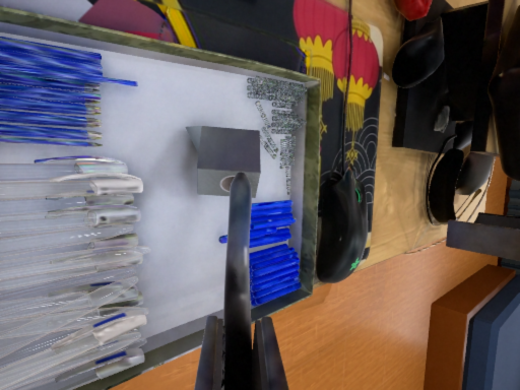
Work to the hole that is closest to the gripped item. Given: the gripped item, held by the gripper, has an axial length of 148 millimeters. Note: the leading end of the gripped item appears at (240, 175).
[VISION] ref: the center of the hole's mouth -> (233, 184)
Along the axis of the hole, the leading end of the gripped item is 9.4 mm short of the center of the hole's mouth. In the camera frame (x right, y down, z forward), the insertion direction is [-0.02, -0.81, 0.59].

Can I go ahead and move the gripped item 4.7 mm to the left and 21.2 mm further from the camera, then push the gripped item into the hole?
Not yet. Tilt the gripped item's tail end 6° further from the camera, pivoting on its leading end. Then make that move, and slide it straight in.
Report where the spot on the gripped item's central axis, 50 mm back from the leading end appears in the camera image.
(239, 243)
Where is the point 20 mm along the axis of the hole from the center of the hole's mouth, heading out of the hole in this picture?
(232, 208)
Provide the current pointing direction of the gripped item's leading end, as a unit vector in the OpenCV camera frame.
[-0.02, -0.74, 0.67]
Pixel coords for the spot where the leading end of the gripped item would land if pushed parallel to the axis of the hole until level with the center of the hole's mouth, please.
(241, 163)
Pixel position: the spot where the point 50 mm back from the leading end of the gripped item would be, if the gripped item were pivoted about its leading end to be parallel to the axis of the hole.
(239, 248)
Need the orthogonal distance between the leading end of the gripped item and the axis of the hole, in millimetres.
21.7 mm
